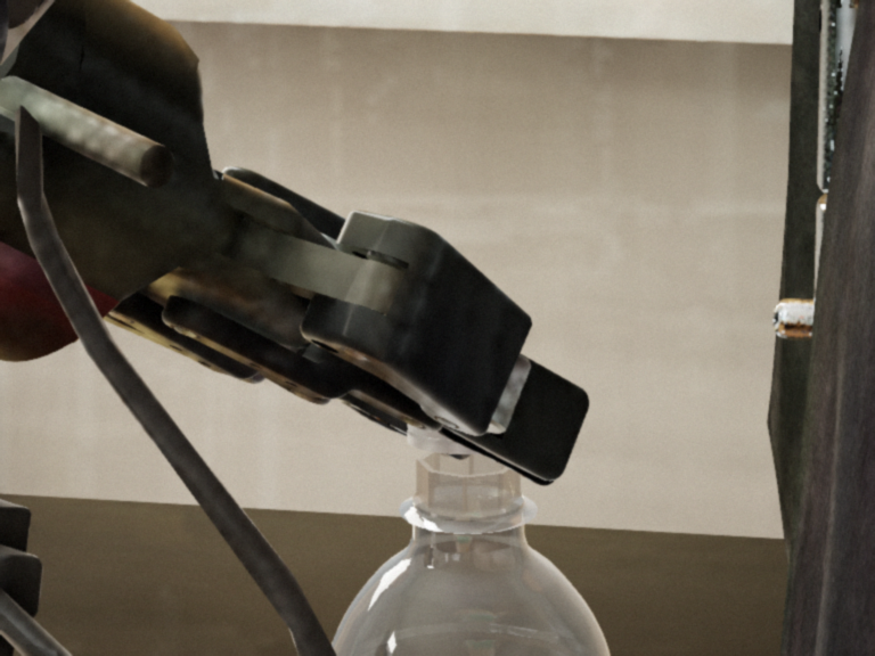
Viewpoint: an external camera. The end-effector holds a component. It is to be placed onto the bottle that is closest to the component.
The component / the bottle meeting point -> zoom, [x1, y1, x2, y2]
[390, 360, 570, 540]
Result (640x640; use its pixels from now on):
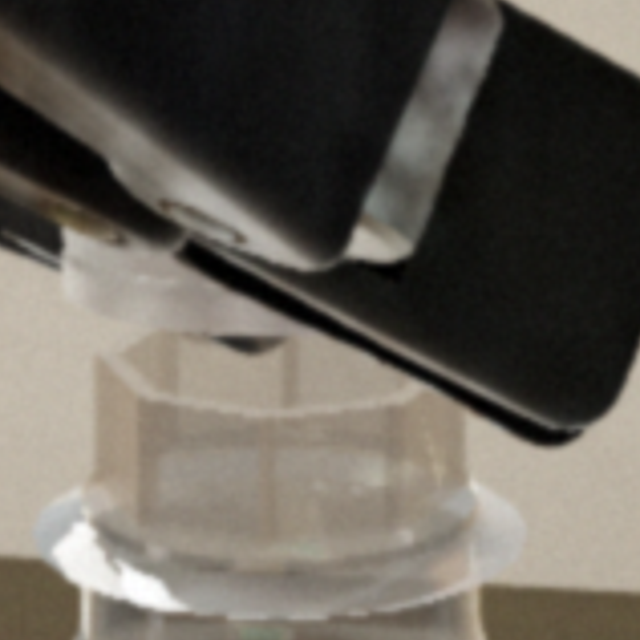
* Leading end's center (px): (291, 288)
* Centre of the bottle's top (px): (279, 356)
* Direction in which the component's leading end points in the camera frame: [0.02, 0.98, 0.17]
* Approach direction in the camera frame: [0.00, 0.96, 0.29]
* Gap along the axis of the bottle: 6.2 mm
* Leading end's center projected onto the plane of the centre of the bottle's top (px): (292, 382)
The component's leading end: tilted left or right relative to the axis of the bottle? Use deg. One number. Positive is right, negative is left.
1
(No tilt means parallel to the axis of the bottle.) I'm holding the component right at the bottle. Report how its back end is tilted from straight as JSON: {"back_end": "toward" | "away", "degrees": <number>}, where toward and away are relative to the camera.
{"back_end": "away", "degrees": 7}
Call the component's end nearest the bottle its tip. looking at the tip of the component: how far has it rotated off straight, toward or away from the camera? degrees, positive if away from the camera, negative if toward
-7°
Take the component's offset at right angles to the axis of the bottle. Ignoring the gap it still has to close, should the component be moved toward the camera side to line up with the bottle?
No
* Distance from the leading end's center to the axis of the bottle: 5.0 mm
